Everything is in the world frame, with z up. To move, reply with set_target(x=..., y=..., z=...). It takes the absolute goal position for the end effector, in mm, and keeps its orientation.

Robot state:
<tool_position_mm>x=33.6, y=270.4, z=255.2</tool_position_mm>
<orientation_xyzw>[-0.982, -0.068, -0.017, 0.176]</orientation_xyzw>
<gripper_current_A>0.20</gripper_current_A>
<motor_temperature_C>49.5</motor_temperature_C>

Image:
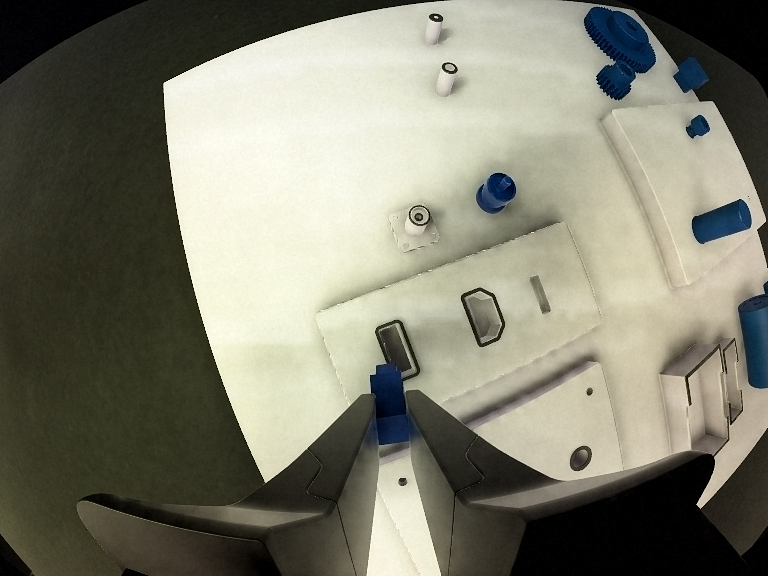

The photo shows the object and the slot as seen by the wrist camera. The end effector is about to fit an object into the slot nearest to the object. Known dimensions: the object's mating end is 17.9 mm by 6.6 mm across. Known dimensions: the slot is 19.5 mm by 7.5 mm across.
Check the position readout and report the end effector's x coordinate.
33.6
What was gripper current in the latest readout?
0.20 A
